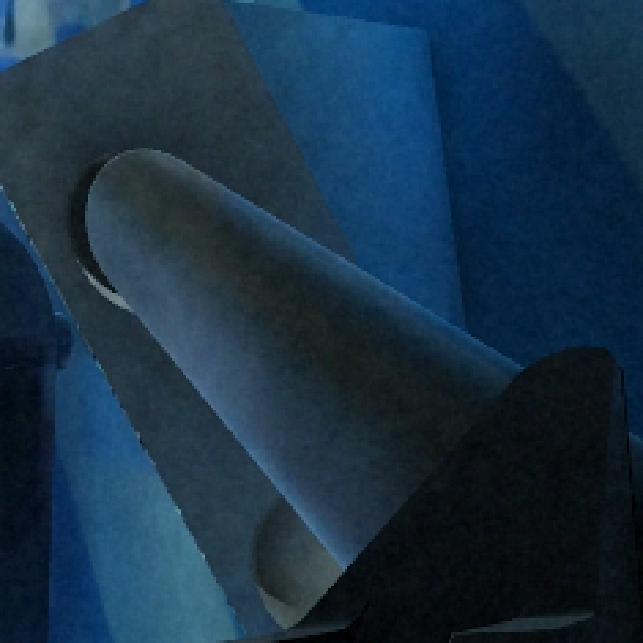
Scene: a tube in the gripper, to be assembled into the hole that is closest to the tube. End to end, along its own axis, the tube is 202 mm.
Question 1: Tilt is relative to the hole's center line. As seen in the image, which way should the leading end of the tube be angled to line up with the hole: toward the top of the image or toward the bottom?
bottom

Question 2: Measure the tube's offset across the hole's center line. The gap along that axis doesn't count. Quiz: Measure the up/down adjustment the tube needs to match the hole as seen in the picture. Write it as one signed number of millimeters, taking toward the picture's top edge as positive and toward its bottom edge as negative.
-2 mm

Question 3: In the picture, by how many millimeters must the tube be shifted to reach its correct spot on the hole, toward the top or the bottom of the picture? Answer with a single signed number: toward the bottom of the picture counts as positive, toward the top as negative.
+2 mm

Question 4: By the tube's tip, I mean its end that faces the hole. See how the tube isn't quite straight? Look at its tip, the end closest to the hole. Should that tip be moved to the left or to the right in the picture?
Right

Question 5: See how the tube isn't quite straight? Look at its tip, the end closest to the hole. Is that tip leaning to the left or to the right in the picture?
Left

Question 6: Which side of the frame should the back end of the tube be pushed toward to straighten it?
Left

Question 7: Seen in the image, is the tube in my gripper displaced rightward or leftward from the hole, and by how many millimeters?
Rightward, 2 mm
